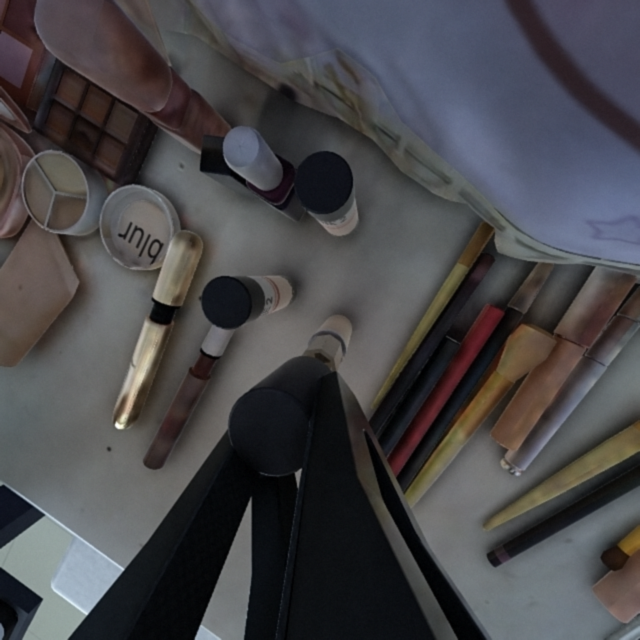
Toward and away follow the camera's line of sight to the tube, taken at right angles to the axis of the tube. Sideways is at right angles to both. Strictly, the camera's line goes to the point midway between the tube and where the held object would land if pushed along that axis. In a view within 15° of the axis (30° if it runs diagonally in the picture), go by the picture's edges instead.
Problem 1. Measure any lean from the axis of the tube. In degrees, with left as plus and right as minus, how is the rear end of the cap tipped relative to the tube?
+4°
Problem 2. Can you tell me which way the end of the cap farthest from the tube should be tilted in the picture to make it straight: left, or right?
Right
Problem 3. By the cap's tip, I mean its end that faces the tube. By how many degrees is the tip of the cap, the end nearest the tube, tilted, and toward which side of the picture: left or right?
4° to the right
